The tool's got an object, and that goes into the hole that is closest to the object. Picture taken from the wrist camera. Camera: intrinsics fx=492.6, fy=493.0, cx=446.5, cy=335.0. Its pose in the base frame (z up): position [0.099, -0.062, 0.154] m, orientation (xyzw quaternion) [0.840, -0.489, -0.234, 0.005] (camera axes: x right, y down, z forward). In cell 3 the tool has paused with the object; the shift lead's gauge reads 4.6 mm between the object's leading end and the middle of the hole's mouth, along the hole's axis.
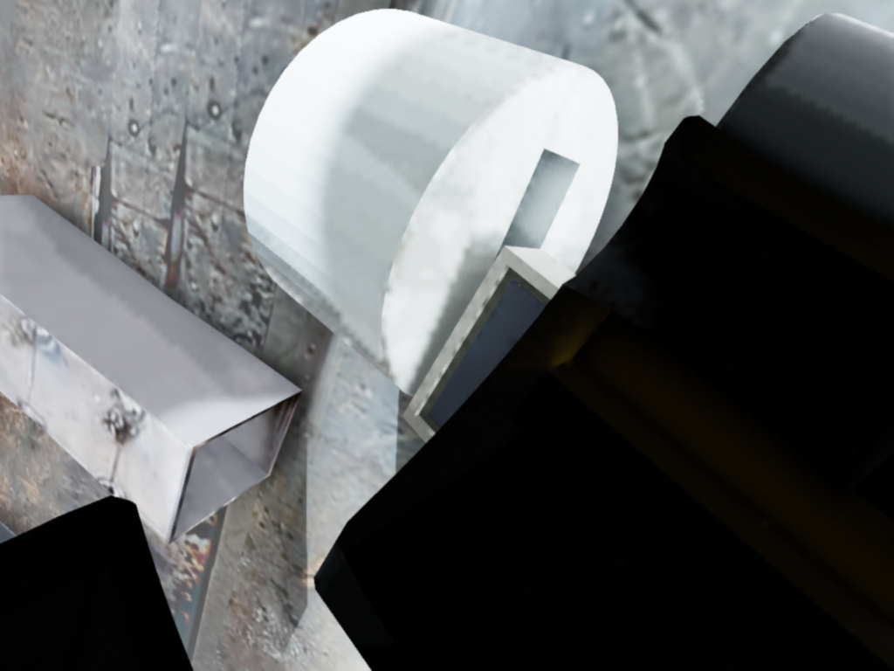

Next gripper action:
Tilt the object's rear end 7 deg toward the top of the picture, pivoting on its leading end. Move the object 1.81 cm toward the top of the picture and 0.85 cm further from the camera. Then slide it straight in.
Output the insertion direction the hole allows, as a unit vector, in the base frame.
[-0.05, 0.96, -0.26]
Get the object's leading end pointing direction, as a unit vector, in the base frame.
[0.08, 0.96, -0.27]
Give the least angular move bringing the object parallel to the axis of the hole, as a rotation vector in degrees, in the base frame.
[0, 2, 7]
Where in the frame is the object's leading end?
[469, 335]
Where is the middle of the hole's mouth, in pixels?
[516, 258]
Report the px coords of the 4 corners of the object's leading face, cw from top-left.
[504, 245], [542, 249], [444, 402], [401, 416]
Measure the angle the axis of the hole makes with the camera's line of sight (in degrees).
64
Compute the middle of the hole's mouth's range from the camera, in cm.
10.5 cm
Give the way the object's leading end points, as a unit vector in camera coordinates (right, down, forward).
[-0.65, -0.63, 0.42]
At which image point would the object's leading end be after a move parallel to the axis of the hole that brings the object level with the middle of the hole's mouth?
[452, 323]
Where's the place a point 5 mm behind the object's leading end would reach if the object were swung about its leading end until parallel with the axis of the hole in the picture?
[489, 349]
